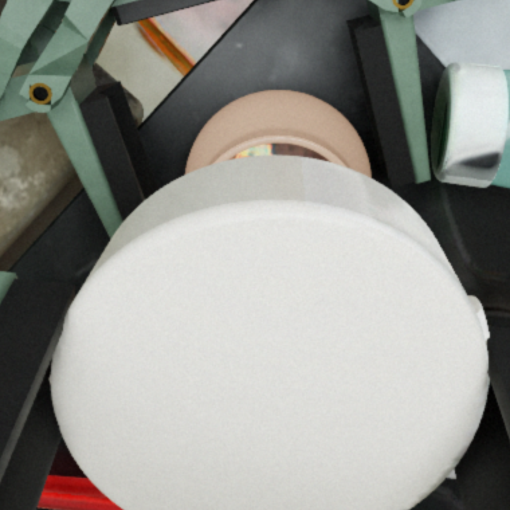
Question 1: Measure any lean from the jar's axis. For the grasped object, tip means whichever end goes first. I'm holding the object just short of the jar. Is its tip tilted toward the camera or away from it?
Toward the camera.
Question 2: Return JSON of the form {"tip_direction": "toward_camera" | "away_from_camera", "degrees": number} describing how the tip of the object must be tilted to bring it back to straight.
{"tip_direction": "away_from_camera", "degrees": 9}
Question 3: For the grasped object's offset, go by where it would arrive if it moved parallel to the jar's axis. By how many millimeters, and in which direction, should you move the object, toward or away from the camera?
13.9 mm away from the camera
